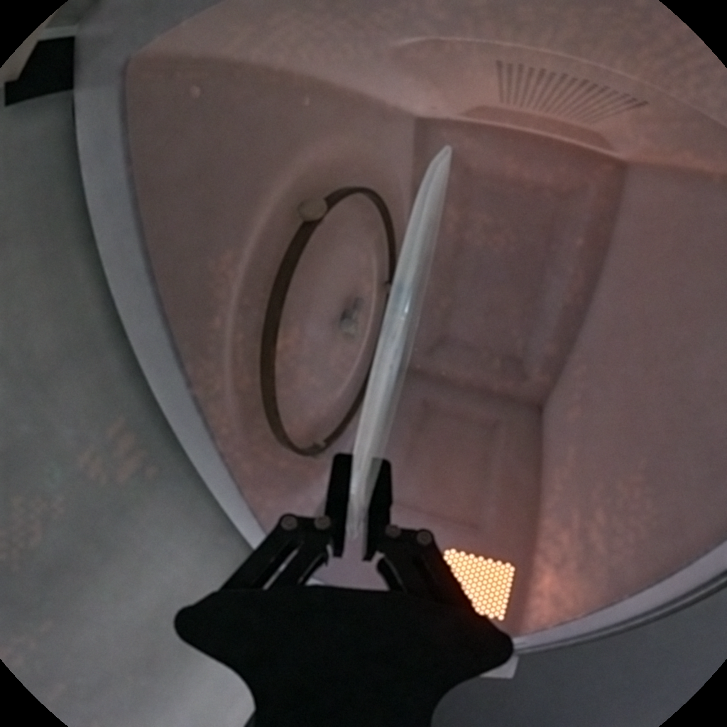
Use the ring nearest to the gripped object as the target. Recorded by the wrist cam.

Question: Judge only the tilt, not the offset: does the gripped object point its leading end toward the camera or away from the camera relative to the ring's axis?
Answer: toward
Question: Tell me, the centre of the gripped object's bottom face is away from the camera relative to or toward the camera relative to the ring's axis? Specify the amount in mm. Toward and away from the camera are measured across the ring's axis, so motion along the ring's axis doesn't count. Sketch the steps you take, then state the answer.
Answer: Leading end at (389, 340), ring at (353, 326)
Gap along the axis ≈ 25.9 mm
Pushed straight on, it lands at (353, 331)
Its miss has a component of 0.3 px away from the camera
Scale that way ≈ 0.53 px/mm
Offset = 0.3 / 0.53 = 0.6 mm
So: away, 0.6 mm
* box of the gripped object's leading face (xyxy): [342, 169, 426, 508]
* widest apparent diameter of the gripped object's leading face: 348 px
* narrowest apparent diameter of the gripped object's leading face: 17 px
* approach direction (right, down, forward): [-0.92, -0.26, 0.30]
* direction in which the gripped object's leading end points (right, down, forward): [-0.96, -0.24, 0.10]
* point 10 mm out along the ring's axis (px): (367, 330)
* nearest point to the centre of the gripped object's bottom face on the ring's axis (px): (390, 335)
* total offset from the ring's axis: 3.0 mm
